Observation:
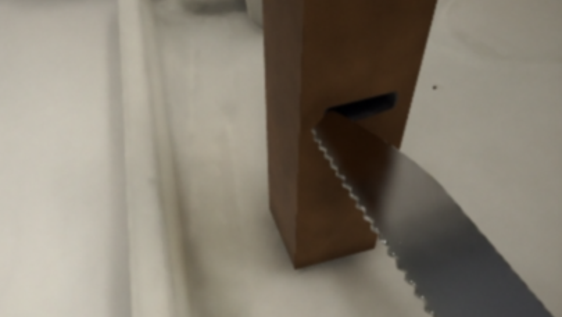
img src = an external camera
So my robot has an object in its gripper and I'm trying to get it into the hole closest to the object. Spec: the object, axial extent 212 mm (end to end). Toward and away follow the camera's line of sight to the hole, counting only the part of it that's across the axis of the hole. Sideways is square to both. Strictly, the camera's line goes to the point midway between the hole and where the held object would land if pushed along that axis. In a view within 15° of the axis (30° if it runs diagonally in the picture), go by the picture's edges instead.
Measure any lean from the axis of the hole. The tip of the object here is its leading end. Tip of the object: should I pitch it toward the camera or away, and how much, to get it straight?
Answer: Away, 3°
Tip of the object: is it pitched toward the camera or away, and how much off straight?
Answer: Toward, 3°
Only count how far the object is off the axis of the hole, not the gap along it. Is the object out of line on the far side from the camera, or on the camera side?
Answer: On the camera side, 9.8 mm.
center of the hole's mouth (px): (360, 109)
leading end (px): (327, 113)
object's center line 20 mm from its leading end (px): (372, 174)
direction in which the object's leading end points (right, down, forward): [-0.30, -0.71, 0.64]
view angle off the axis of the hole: 48 degrees
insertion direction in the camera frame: [-0.23, -0.71, 0.66]
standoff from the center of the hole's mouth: 4.2 mm
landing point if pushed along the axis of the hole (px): (320, 102)
